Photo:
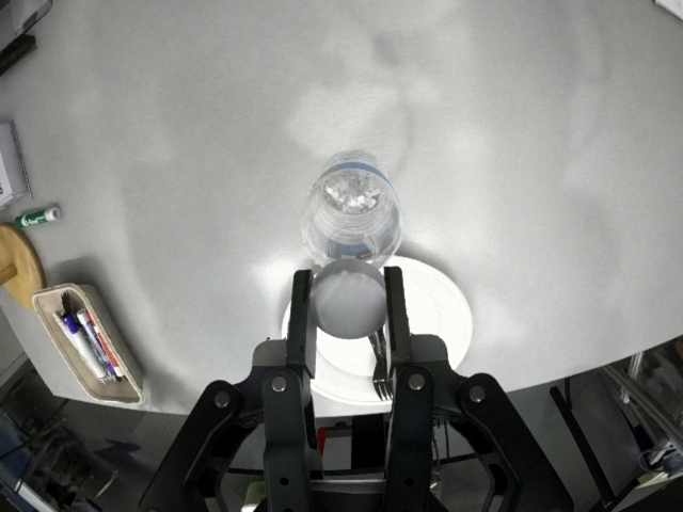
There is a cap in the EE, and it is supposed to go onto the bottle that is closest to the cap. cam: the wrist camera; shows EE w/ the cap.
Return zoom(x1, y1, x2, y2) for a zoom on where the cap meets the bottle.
zoom(280, 200, 420, 340)
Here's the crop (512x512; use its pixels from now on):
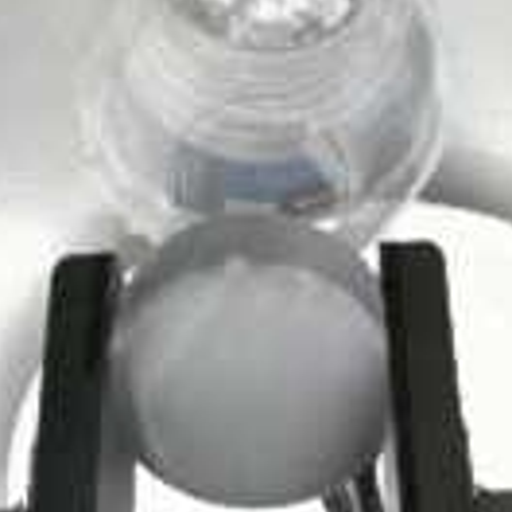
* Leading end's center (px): [254, 334]
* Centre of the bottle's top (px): [259, 220]
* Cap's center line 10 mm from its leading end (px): [251, 386]
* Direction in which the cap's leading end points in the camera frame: [0.05, -0.42, 0.91]
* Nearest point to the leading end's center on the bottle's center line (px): [255, 321]
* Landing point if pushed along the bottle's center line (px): [258, 231]
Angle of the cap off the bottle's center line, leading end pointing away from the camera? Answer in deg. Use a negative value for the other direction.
-1
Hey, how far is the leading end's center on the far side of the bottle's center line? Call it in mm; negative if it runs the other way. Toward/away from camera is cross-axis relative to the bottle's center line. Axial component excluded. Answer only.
1.5
